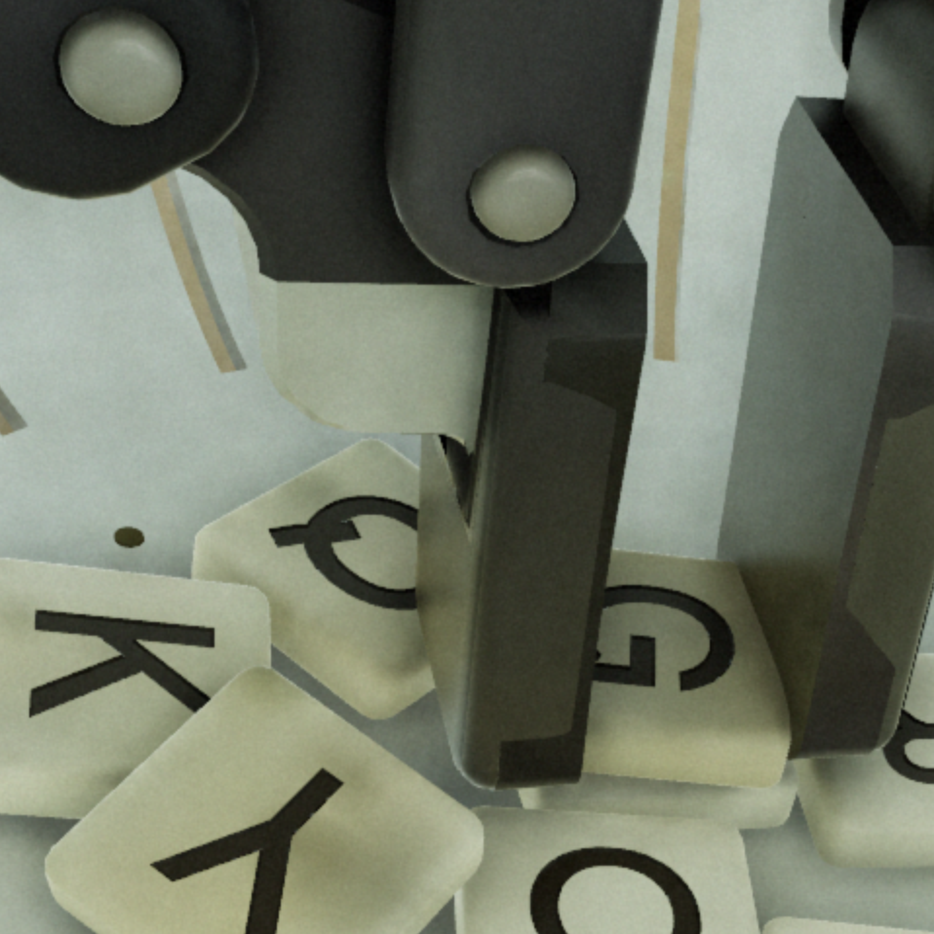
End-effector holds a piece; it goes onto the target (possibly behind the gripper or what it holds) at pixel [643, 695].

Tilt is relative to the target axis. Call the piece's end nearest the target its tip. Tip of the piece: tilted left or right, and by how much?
Right by 3°
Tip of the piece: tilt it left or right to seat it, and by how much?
Left by 3°
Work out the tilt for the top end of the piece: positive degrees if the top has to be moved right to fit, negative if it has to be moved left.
+3°
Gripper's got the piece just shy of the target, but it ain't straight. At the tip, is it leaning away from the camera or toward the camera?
Away
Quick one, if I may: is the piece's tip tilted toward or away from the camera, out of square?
Away
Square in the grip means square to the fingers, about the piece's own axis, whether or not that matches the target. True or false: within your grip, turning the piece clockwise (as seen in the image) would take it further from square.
True
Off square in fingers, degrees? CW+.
+13°
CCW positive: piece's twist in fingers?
-13°
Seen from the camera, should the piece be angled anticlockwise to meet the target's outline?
Yes
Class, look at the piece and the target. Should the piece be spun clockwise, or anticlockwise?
anticlockwise
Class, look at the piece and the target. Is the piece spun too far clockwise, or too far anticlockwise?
clockwise
